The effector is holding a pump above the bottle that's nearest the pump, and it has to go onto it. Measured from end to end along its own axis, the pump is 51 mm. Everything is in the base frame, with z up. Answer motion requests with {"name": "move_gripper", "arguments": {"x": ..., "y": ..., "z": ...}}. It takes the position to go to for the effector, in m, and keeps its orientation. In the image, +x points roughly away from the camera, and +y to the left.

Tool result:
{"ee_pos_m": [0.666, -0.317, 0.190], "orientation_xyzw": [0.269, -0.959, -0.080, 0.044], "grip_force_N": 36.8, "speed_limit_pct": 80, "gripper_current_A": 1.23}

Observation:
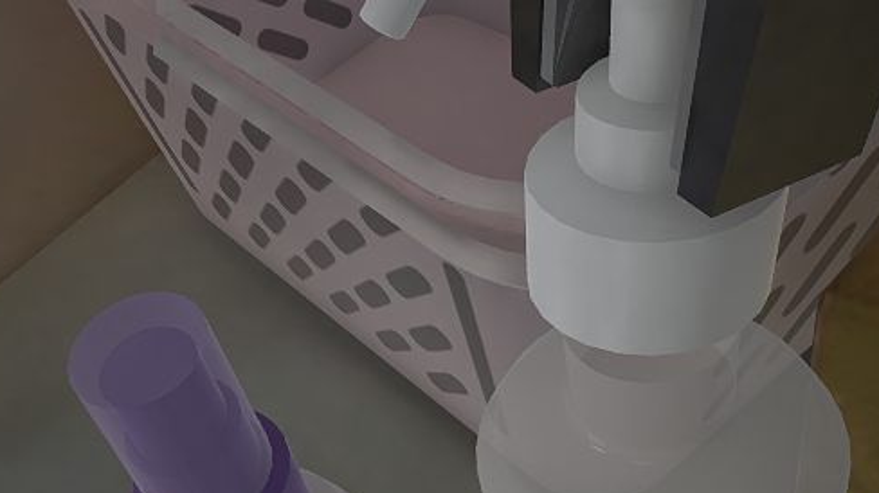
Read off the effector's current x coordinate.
0.666
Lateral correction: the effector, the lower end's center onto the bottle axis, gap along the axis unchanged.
{"name": "move_gripper", "arguments": {"x": 0.665, "y": -0.317, "z": 0.190}}
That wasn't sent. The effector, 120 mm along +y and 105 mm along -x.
{"name": "move_gripper", "arguments": {"x": 0.561, "y": -0.197, "z": 0.190}}
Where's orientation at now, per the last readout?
[0.269, -0.959, -0.080, 0.044]
